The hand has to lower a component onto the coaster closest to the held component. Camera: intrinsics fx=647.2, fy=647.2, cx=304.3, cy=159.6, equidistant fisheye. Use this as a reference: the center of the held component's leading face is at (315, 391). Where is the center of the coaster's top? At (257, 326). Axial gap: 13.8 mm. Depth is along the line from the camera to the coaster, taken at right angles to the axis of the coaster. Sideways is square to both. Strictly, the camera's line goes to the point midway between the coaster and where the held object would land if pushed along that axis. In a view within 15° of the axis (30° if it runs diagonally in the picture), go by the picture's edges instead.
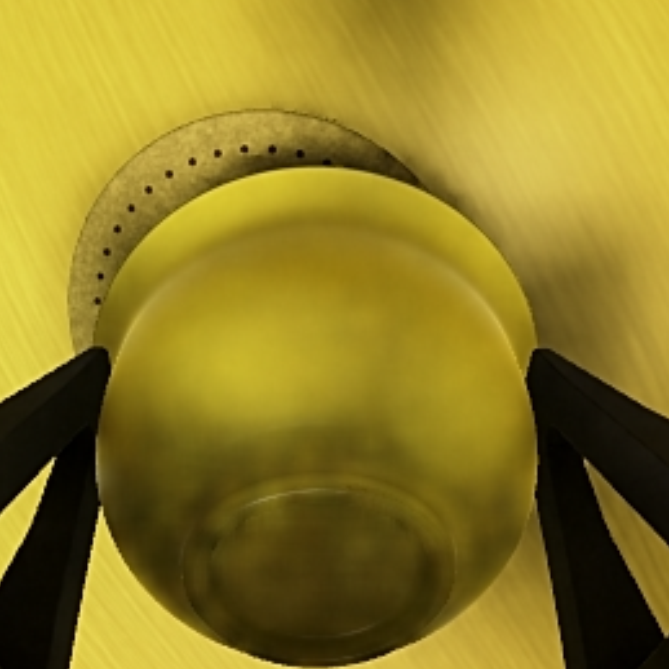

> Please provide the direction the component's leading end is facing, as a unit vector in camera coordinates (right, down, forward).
[0.02, -0.10, 0.99]
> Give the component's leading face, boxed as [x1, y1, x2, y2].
[94, 165, 536, 561]
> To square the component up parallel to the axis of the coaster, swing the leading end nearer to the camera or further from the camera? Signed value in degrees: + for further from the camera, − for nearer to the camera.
1.5
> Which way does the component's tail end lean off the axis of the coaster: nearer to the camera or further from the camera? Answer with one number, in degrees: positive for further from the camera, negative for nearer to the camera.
1.5
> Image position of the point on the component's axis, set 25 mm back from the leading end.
(315, 457)
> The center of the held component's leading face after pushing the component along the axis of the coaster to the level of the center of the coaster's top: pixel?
(324, 370)
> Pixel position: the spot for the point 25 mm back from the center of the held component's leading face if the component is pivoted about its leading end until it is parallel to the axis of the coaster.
(294, 442)
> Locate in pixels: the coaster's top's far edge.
(161, 478)
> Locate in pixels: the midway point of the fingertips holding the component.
(320, 380)
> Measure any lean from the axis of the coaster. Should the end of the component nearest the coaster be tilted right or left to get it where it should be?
right
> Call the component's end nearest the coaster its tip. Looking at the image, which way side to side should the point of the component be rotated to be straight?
Right
